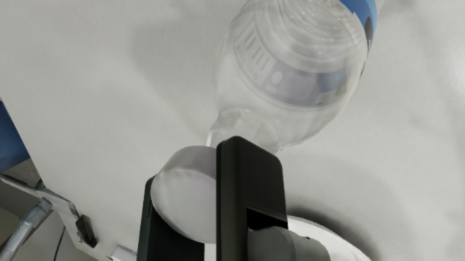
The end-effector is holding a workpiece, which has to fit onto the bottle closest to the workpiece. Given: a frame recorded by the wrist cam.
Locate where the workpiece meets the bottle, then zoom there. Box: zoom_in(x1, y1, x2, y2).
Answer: zoom_in(120, 50, 320, 250)
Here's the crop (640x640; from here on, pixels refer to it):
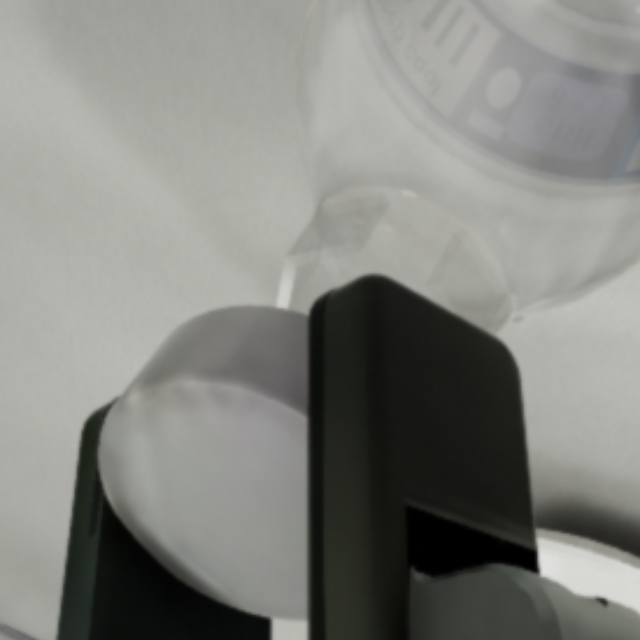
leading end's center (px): [290, 424]
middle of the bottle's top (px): [374, 327]
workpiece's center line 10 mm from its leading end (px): [250, 496]
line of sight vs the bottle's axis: 54°
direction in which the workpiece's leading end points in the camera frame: [0.32, -0.53, 0.79]
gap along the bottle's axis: 15.9 mm
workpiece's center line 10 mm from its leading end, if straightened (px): [241, 506]
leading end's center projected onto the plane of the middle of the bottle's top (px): [358, 311]

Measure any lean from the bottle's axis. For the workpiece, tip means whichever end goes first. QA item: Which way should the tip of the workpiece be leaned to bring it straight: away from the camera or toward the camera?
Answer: The tip should be leaned 13° toward the camera.

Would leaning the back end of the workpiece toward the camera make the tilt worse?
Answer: Yes

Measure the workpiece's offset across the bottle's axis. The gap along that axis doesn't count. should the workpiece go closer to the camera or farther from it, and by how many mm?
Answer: farther from the camera, 1.1 mm

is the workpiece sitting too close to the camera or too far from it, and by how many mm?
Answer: too close to the camera, 1.1 mm

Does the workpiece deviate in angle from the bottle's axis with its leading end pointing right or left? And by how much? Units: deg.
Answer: left, 1°
